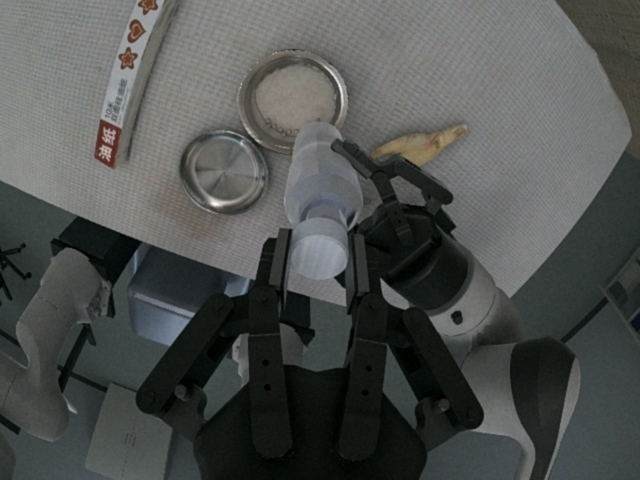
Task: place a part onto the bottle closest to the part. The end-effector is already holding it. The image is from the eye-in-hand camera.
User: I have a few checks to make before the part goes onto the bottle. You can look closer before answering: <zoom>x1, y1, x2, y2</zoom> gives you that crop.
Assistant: <zoom>270, 180, 380, 290</zoom>
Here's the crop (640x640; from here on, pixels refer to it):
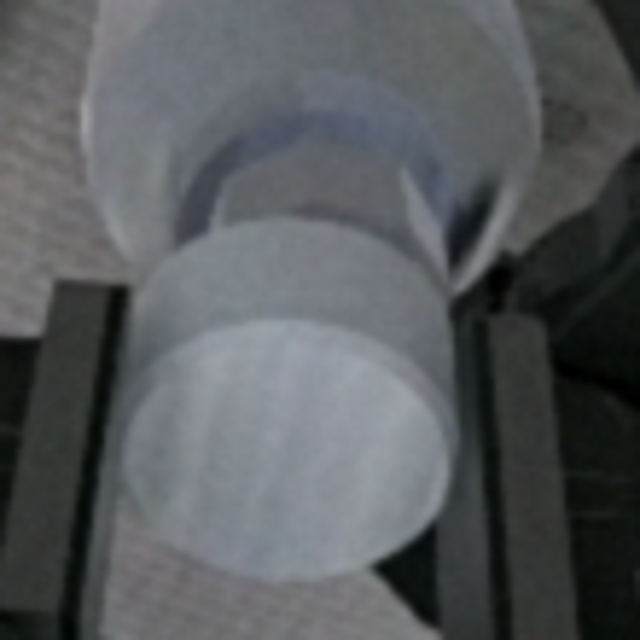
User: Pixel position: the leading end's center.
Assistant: (290, 350)
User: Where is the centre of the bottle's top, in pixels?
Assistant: (326, 310)
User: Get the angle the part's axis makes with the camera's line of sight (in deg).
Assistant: 39 degrees
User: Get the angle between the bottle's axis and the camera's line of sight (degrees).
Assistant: 35 degrees
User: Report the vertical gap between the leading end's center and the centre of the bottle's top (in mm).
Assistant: 9.6 mm
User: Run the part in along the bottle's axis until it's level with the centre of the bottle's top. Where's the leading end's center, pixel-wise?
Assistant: (287, 293)
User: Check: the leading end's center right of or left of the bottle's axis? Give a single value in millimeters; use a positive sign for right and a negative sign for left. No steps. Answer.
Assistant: -3.9
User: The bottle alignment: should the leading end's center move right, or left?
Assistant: right
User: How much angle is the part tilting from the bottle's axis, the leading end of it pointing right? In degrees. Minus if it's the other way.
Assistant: +4
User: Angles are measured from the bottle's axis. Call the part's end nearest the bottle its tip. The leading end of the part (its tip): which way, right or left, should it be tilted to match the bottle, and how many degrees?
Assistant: Left, 4°
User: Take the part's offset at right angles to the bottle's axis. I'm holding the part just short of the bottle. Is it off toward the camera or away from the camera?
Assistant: It's off toward the camera.
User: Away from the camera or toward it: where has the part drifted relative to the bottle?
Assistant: Toward it
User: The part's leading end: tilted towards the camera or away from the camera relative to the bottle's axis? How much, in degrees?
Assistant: towards, 2 degrees
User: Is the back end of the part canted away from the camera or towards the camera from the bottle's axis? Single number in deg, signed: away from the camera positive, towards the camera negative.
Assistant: +2
